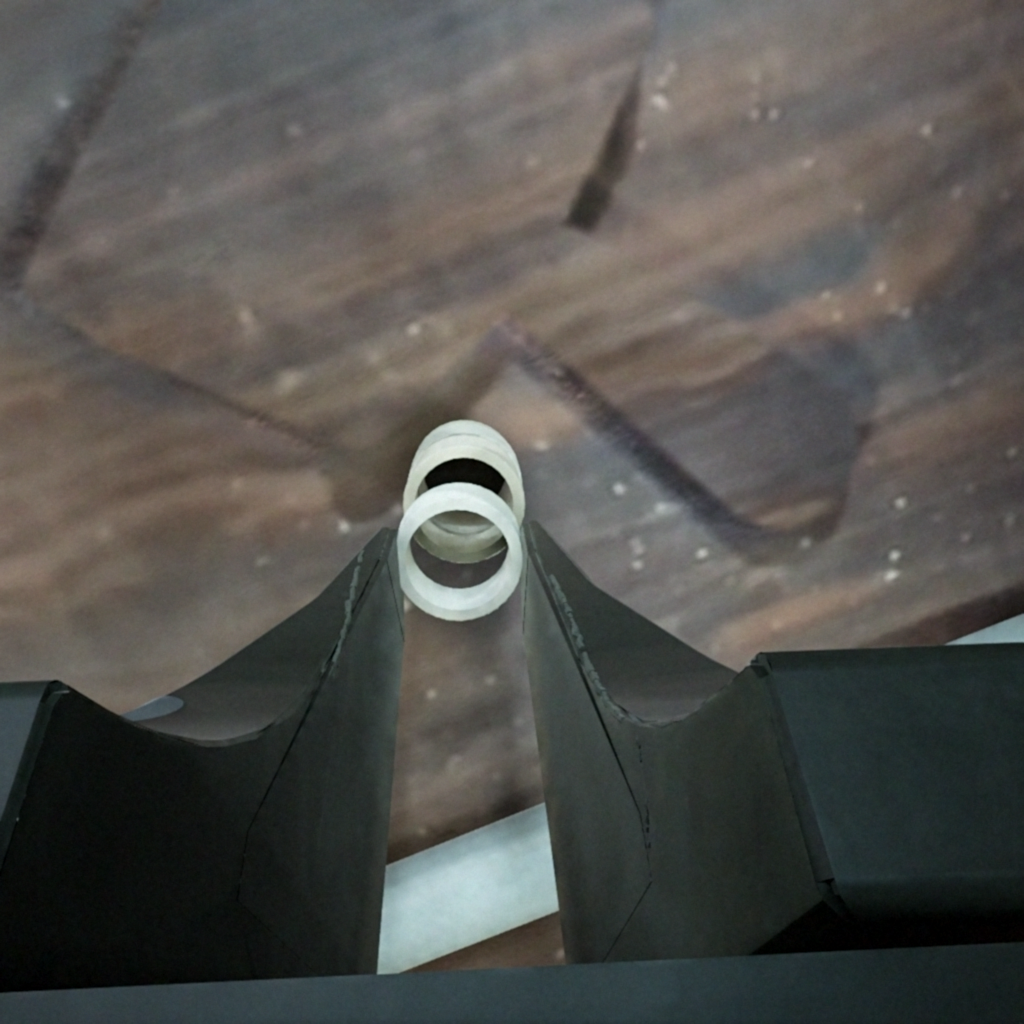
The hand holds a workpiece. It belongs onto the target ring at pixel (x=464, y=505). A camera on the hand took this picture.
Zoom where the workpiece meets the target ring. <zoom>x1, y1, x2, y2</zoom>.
<zoom>360, 390, 650, 680</zoom>
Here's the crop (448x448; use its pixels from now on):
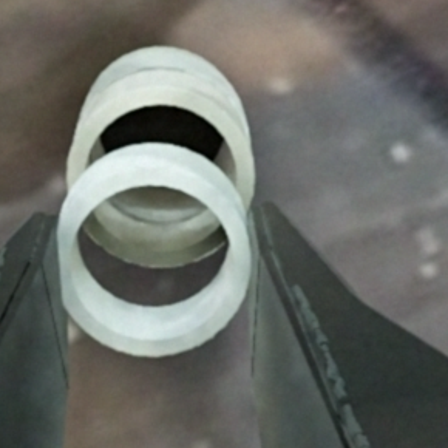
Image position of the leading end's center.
(153, 235)
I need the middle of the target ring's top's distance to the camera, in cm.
15.6 cm
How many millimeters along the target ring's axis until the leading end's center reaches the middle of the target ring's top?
Hard to tell from nearly end-on: about 0 to 10 mm. A look from the side would help.
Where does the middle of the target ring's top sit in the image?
(160, 178)
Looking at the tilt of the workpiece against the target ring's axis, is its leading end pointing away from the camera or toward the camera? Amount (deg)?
0 degrees
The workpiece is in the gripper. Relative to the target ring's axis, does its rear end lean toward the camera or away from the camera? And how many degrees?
0 degrees
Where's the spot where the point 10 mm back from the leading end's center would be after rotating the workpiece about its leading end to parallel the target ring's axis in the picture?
(152, 262)
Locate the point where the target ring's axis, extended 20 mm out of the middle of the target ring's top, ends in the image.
(159, 229)
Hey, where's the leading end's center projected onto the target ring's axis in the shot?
(160, 183)
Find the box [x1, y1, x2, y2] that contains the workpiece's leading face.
[59, 144, 247, 323]
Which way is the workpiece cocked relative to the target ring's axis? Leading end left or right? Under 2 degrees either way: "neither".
neither
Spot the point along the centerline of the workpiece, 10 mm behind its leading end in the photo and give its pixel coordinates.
(151, 263)
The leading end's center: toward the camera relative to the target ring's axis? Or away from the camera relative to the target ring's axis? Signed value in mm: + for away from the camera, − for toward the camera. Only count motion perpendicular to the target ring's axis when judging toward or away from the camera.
6.0
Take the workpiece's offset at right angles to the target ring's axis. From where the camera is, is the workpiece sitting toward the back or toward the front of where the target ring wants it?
back
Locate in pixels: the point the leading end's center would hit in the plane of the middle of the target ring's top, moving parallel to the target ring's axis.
(154, 229)
